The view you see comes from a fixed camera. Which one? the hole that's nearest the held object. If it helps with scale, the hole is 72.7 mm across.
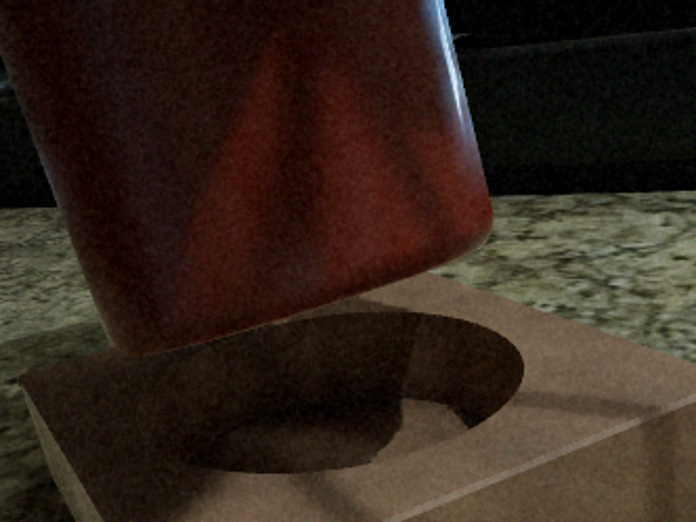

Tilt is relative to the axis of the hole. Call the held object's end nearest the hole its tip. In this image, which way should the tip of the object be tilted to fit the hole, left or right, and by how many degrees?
Left, 9 degrees
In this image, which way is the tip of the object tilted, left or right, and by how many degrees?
Right, 9 degrees
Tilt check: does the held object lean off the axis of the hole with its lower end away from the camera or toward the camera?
Toward
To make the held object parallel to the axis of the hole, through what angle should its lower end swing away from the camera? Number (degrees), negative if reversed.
14
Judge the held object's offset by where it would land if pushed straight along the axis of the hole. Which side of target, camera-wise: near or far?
Far.
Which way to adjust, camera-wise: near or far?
Near.
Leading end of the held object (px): (306, 301)
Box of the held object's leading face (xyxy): [127, 244, 490, 361]
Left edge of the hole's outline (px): (137, 406)
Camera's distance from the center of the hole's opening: 16.3 cm
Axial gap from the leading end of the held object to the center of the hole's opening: 14 mm
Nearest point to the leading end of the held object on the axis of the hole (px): (316, 304)
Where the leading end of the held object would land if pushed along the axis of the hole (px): (317, 373)
